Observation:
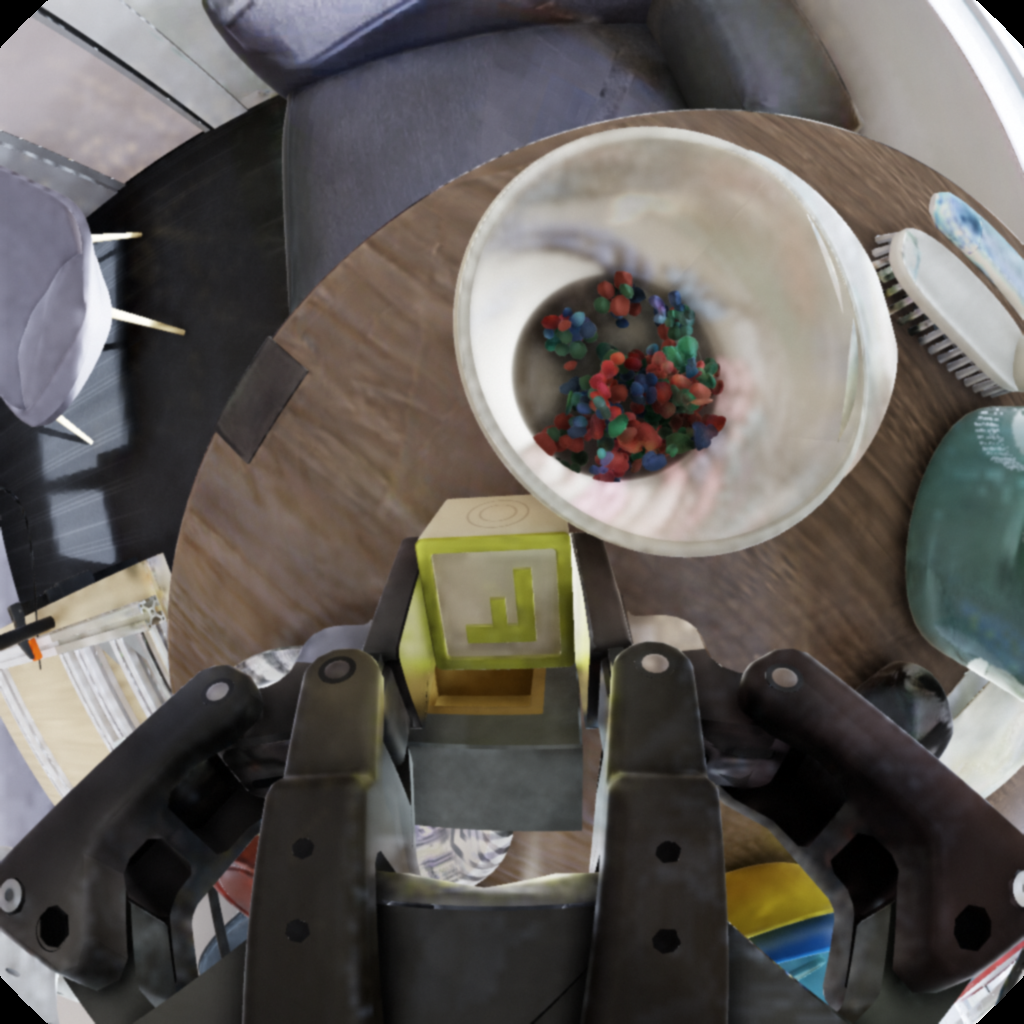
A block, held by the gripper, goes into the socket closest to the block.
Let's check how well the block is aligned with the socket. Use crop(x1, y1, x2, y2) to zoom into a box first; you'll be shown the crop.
crop(260, 380, 670, 790)
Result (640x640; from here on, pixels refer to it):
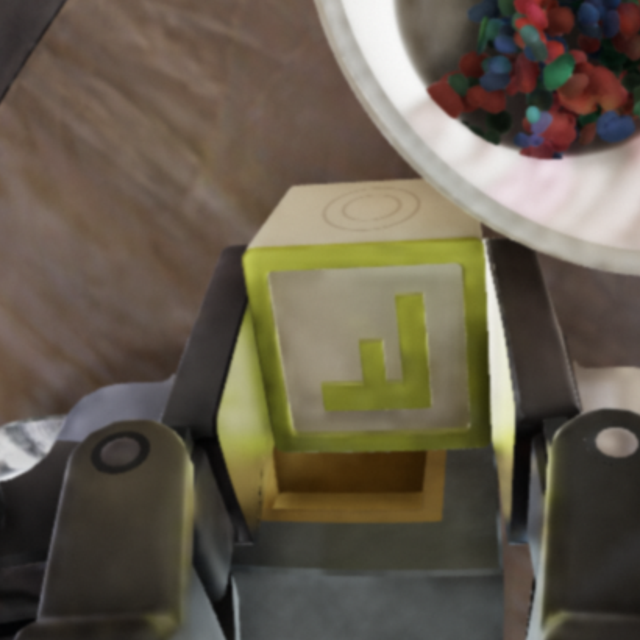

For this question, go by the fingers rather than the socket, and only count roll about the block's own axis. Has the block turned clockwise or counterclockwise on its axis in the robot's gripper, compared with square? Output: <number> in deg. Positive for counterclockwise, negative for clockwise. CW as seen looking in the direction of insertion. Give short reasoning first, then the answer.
Across its leading end, its midline runs from [295, 394] to [485, 389]
Square in the fingers, that would run from [294, 397] to [485, 387]
So it's rolled about 3° clockwise
=> -3

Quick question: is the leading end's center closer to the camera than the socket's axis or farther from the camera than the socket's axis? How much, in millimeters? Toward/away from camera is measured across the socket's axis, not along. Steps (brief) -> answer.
Leading end at [389, 393], socket at [332, 454]
Gap along the axis ≈ 11.4 mm
Pushed straight in, it lands at [394, 459]
Its miss has a component of 10.0 px closer to the camera
Scale that way ≈ 3.05 px/mm
Offset = 10.0 / 3.05 = 3.3 mm
=> closer, 3.3 mm

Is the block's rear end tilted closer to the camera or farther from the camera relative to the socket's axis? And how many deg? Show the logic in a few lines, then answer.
Leading end at [389, 393]
20 mm back along its center line: [379, 269]
If it were straight, that would be at [379, 264]
The difference has a component of 3.9 px closer to the camera
At about 1.82 px/mm, that's 3.9 / 1.82 = 2.1 mm
Its rear end leans asin(2.1 / 20) = 6° that way, so its leading end points farther from the camera
=> closer, 6°
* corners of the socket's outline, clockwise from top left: [267, 411], [431, 409], [420, 509], [212, 505]
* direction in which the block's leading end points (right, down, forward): [0.07, 0.96, 0.28]
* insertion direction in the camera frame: [0.07, 0.98, 0.17]
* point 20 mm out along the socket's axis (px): [319, 338]
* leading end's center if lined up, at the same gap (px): [325, 390]
